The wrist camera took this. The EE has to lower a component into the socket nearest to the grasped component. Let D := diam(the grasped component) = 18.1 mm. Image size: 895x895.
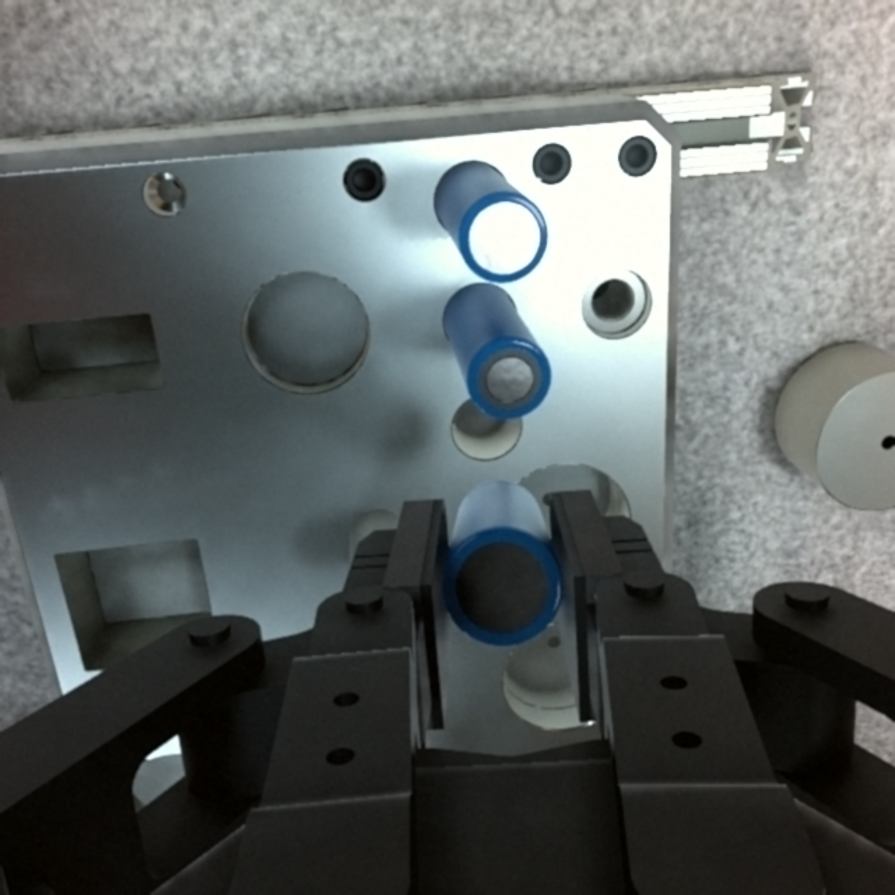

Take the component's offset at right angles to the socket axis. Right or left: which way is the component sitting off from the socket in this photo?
left
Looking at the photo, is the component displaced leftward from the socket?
Yes
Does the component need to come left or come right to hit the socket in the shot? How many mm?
Right, 4.9 mm
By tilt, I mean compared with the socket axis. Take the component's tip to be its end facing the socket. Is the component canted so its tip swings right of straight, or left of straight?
Right
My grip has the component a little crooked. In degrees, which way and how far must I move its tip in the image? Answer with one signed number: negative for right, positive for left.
2°
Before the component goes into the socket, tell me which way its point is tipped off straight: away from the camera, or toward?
Away
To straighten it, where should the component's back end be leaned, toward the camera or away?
It should be leaned away from the camera.
